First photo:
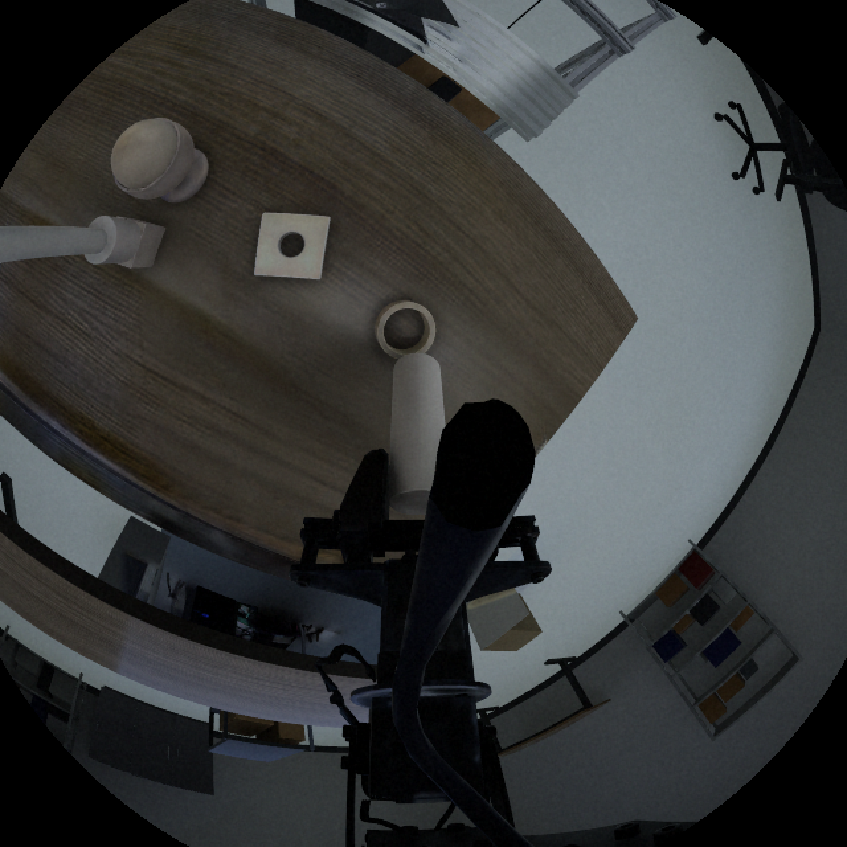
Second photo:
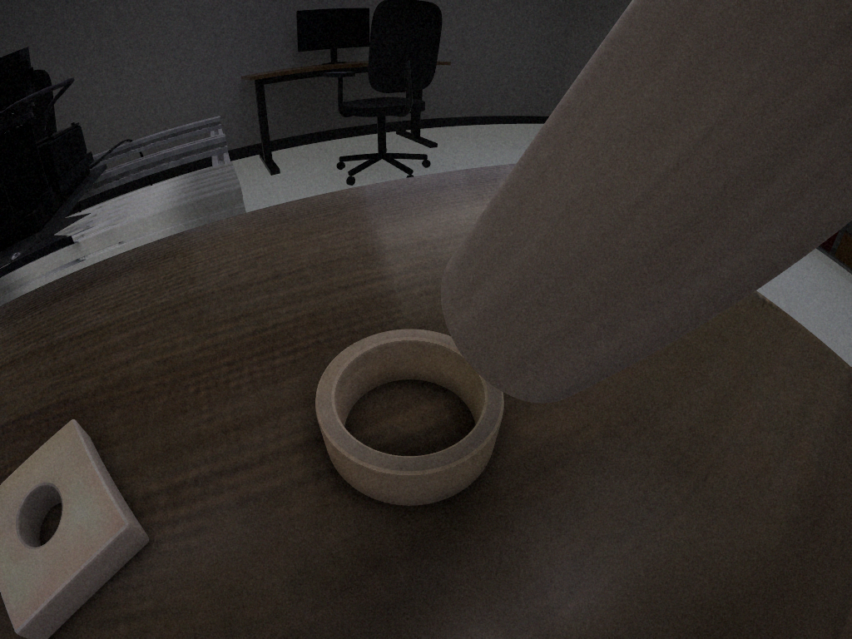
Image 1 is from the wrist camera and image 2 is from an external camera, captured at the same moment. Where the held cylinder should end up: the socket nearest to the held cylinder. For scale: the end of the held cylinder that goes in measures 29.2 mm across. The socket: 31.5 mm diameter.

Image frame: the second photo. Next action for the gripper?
Swing the held cylinder's rear end 22° to the left and 19° further from the camera, pivoting on its leading end. Shift the held cylinder 19 mm to the left and 5 mm further from the camera. Then push it straight in.
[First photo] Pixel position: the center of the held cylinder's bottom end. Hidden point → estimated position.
x=417, y=370
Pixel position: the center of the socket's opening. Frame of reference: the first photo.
x=407, y=331
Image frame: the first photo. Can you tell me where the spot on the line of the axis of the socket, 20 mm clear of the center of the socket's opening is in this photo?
x=413, y=337
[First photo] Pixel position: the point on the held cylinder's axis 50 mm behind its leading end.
x=418, y=435
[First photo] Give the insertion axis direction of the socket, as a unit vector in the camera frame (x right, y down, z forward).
[-0.25, -0.42, 0.87]
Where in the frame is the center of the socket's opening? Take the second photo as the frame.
x=409, y=388
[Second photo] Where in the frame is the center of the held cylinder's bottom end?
x=525, y=313
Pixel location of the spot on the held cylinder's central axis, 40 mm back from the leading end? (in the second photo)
x=727, y=126
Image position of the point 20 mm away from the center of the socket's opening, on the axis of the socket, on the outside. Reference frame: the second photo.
x=408, y=315
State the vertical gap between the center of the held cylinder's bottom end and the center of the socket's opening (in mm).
27 mm
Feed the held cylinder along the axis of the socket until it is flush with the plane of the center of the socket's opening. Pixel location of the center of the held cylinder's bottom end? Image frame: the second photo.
x=500, y=416
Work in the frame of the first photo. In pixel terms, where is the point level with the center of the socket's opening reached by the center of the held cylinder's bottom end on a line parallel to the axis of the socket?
x=408, y=359
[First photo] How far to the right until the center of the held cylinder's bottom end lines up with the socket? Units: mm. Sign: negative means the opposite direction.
0
